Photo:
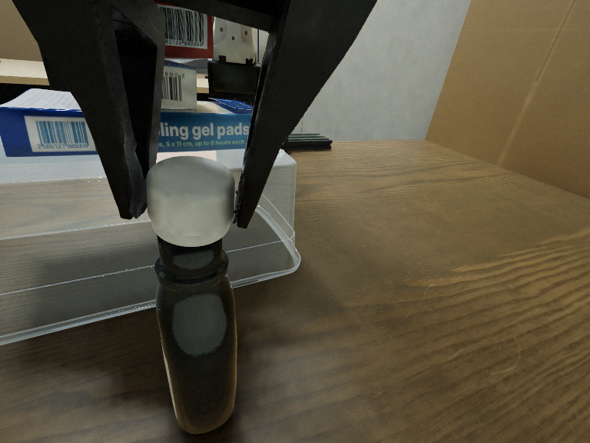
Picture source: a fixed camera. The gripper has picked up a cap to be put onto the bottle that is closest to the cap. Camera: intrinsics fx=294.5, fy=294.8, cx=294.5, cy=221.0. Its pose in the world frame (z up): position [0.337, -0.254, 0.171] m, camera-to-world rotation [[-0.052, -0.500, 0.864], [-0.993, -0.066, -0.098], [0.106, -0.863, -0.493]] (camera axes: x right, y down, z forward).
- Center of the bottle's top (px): (190, 230)
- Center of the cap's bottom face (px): (192, 221)
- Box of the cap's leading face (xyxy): [151, 199, 230, 247]
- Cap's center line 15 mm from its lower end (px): (192, 189)
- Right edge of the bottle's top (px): (222, 228)
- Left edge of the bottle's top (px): (156, 233)
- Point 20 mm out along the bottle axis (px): (186, 183)
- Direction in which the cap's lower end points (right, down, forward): [-0.21, 0.77, 0.61]
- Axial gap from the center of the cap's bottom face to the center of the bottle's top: 3.5 mm
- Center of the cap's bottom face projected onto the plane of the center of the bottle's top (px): (193, 228)
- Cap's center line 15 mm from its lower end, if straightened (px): (190, 185)
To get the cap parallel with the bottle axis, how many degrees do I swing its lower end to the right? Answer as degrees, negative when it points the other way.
3
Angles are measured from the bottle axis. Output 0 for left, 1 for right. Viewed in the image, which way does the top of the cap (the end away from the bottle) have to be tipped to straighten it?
0
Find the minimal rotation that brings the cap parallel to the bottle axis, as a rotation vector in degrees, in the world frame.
[-5, 9, 0]
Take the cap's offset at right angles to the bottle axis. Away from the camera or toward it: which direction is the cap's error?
Away from the camera.
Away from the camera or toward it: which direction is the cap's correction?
Toward the camera.
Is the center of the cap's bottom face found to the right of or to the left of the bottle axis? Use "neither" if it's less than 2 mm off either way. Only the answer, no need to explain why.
neither
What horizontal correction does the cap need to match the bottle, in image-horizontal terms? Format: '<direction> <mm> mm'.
left 1.1 mm
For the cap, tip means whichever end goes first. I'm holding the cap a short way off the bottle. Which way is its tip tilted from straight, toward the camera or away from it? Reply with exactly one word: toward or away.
away
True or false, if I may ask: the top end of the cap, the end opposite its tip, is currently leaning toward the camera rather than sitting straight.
True
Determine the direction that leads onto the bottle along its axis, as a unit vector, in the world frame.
[0.00, 0.00, -1.00]
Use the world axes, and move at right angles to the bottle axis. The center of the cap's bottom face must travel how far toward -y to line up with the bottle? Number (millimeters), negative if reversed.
-0.8
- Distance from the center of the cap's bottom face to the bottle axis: 1.7 mm
